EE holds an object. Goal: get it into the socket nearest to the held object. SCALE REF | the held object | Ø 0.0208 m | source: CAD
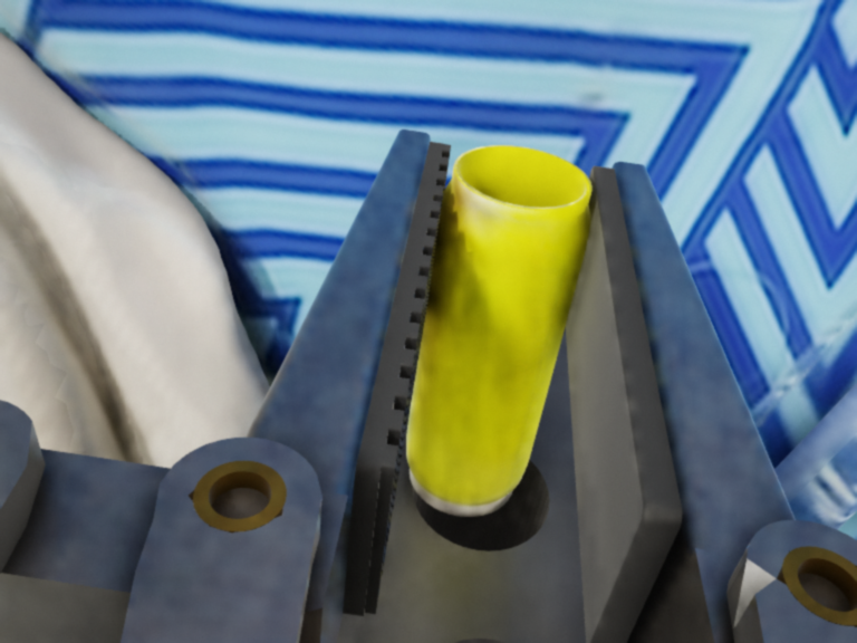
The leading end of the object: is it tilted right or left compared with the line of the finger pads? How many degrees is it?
0 deg

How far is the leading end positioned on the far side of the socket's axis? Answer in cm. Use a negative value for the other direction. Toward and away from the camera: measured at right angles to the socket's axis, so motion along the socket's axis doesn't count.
0.17

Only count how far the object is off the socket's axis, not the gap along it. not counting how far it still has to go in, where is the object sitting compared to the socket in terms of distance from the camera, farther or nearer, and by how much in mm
farther, 1.7 mm

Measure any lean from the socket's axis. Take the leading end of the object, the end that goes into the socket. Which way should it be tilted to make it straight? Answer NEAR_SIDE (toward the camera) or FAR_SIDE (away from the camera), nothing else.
FAR_SIDE

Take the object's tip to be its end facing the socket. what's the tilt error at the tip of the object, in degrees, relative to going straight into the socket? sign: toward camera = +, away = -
+4°
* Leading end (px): (461, 474)
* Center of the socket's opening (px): (481, 490)
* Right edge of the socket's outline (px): (549, 507)
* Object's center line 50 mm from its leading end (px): (512, 223)
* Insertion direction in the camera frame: [-0.10, 0.75, 0.65]
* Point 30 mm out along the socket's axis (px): (510, 365)
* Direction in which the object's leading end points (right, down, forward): [-0.11, 0.80, 0.59]
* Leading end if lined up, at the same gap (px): (481, 487)
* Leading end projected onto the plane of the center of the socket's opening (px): (461, 477)
